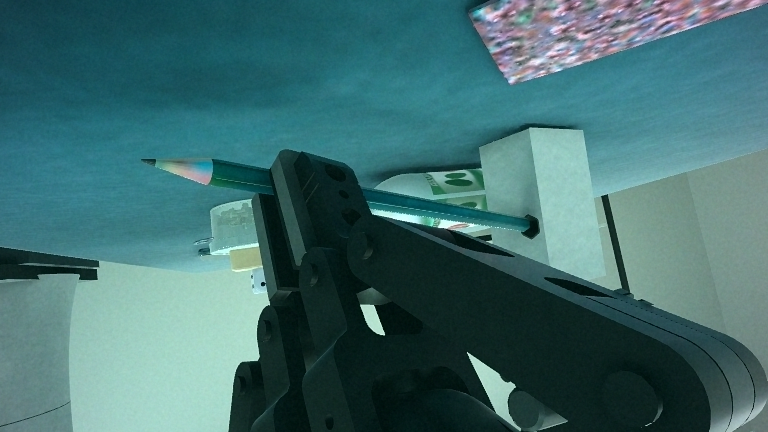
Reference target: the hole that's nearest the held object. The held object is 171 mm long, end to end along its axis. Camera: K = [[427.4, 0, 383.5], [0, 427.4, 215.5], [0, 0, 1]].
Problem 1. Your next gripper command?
Tilt the held object's rear end 9 degrees down in the image and 12 degrees away from the camera, pivoting on its leading end. Shift the held object 1.5 mm down in the image and 1.9 mm toward the camera. Then slide it straight in.

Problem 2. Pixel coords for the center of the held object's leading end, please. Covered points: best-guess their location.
(523, 224)

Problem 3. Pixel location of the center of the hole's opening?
(529, 226)

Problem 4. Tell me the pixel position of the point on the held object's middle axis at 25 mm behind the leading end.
(495, 219)

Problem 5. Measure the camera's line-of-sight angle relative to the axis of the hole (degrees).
40

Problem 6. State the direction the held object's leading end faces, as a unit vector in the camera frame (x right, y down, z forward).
[0.74, 0.10, 0.66]

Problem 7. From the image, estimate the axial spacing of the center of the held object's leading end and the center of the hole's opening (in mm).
1.6

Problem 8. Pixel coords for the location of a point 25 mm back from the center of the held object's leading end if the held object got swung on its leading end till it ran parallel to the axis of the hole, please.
(487, 228)

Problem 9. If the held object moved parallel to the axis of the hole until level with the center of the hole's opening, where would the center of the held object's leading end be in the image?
(526, 224)

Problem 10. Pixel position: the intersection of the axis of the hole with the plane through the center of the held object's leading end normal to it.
(527, 227)
